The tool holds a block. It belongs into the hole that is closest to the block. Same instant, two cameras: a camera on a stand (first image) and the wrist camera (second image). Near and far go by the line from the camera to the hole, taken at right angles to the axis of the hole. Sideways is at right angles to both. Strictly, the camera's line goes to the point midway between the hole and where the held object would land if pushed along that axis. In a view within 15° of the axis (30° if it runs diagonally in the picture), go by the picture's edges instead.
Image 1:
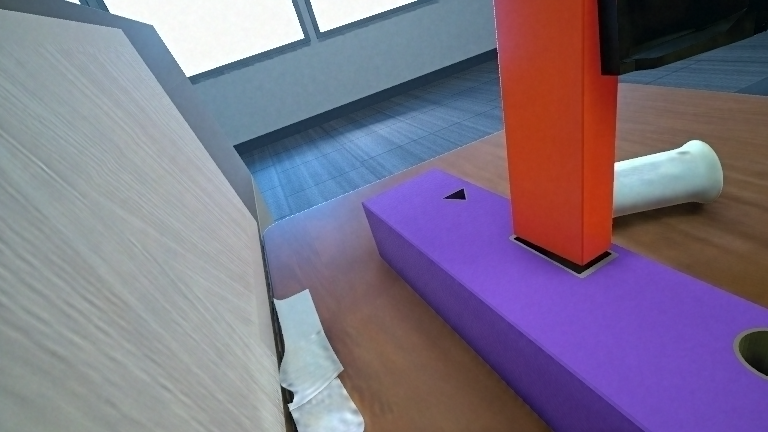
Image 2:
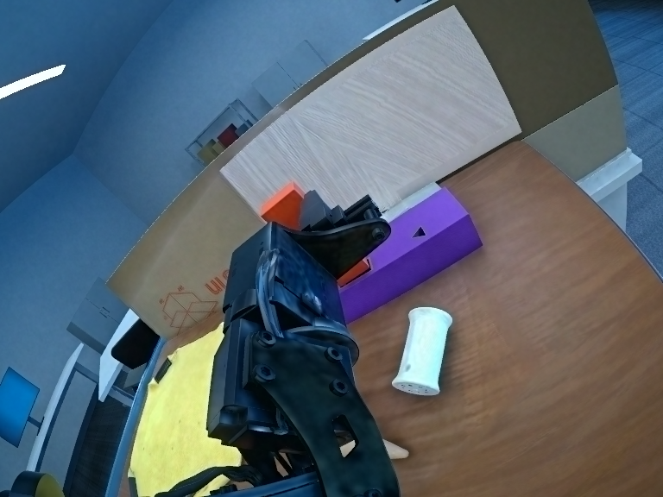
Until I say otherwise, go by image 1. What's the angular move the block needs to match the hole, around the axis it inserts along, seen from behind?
3.5 degrees clockwise

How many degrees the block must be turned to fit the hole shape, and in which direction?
3.5° clockwise

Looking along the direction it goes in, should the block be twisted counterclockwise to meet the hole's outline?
No.

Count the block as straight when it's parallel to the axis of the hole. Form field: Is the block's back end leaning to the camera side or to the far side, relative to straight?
The back end leans 2.7° to the far side.

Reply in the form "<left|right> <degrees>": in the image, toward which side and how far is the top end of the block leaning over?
right 2.8
